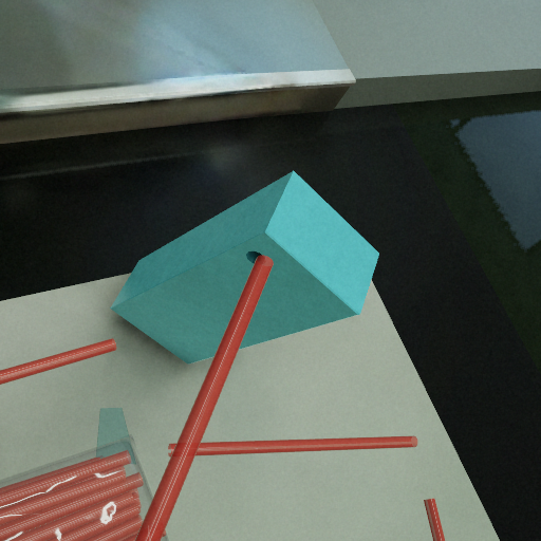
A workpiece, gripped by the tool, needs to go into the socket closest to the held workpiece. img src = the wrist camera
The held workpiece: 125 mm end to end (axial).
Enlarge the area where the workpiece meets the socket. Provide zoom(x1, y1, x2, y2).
zoom(200, 220, 330, 350)
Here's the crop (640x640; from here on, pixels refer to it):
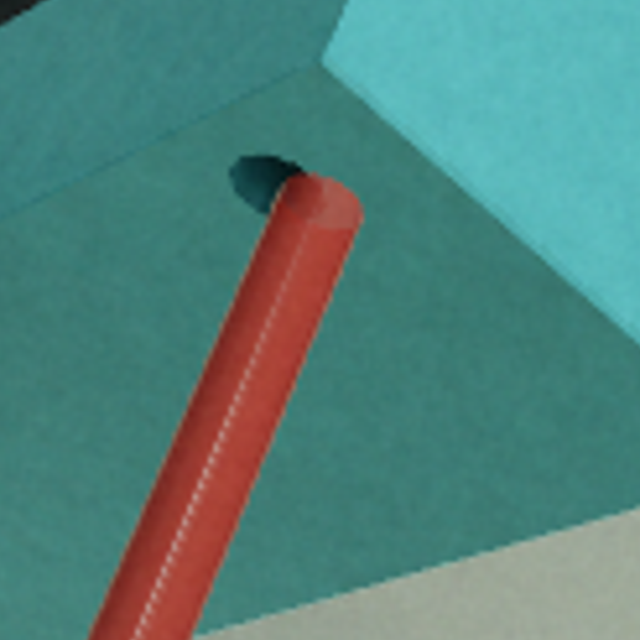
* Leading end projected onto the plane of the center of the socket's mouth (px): [354, 131]
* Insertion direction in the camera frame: [0.33, -0.76, 0.56]
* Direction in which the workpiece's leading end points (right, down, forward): [0.32, -0.77, 0.55]
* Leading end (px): [322, 202]
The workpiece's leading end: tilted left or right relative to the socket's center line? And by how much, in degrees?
Left, 1 degree
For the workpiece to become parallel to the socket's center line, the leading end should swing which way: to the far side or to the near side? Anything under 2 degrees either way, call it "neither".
neither
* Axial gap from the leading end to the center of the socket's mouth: 6 mm
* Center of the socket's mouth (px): [277, 189]
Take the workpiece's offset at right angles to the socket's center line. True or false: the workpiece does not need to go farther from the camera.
False
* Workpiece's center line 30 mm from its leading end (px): [153, 604]
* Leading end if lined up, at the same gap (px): [245, 257]
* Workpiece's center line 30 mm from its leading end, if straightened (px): [144, 595]
